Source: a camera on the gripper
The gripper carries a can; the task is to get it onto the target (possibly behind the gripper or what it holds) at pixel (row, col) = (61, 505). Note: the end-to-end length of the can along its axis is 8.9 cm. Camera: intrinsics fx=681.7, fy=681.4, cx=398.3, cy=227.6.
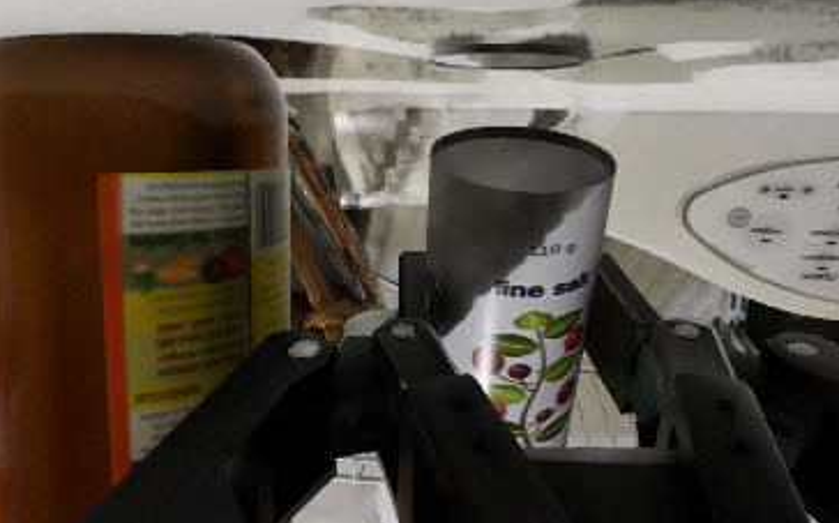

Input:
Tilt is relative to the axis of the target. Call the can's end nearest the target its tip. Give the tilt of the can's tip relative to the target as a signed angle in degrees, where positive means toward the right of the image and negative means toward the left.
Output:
+3°

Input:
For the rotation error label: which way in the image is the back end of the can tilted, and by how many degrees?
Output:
Left, 3°

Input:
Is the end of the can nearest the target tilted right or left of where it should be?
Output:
right

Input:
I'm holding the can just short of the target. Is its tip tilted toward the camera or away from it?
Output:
Toward the camera.

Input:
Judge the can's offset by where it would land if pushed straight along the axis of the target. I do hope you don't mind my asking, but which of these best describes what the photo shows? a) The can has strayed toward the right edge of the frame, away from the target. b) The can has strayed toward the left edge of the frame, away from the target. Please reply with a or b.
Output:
a

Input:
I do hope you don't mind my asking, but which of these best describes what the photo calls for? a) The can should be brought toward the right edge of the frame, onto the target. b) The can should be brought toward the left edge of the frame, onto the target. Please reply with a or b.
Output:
b

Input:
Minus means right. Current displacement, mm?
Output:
-4.7 mm
